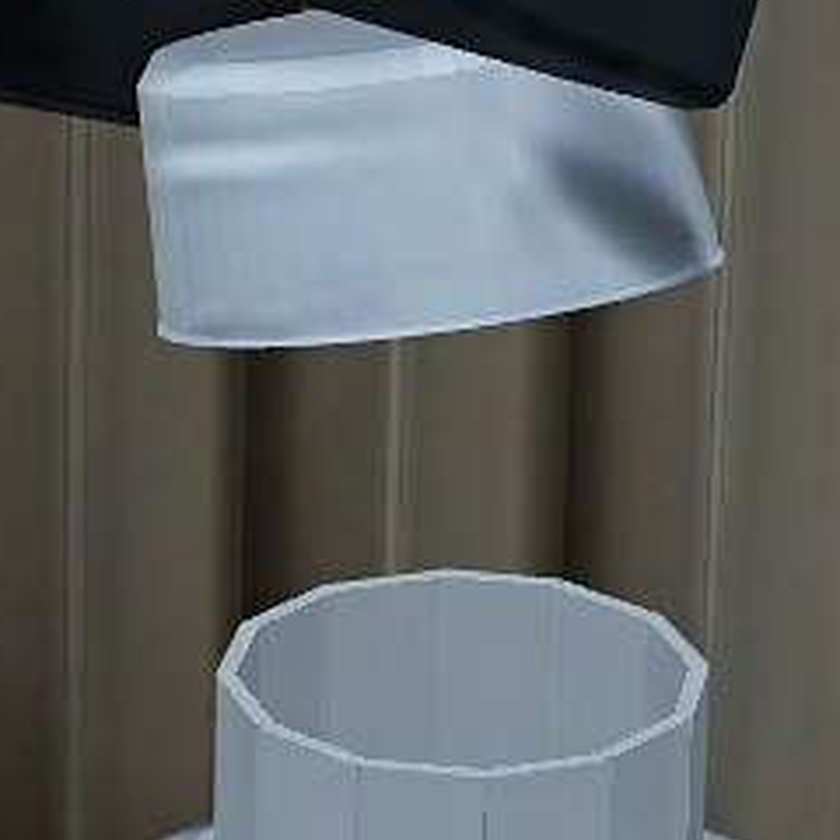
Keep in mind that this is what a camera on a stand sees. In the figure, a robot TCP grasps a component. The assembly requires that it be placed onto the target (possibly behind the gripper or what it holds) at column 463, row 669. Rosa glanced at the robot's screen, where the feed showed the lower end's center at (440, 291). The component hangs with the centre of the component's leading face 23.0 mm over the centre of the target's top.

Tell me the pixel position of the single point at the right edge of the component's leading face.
(725, 254)
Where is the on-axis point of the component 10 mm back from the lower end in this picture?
(423, 160)
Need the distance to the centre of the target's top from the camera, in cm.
53.8 cm
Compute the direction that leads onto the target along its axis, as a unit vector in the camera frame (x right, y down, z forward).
[-0.02, 0.92, 0.38]
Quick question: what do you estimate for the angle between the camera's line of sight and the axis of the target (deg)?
65
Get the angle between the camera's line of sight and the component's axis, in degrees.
82
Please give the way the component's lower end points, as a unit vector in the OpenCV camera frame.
[0.13, 0.98, 0.15]
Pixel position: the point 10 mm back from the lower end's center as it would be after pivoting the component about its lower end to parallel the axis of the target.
(443, 166)
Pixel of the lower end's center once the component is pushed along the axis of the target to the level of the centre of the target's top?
(434, 572)
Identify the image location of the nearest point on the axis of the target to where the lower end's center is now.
(470, 381)
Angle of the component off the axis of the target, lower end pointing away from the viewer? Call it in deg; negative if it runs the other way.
-14
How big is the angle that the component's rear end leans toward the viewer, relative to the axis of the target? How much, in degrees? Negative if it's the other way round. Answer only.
-14
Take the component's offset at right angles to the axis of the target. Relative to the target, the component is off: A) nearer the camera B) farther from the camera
B
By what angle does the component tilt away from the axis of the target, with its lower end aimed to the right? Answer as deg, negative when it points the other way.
9
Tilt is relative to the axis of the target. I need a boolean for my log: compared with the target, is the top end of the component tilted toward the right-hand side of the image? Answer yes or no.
no
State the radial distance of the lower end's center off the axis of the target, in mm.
18
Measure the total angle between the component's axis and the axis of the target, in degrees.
16
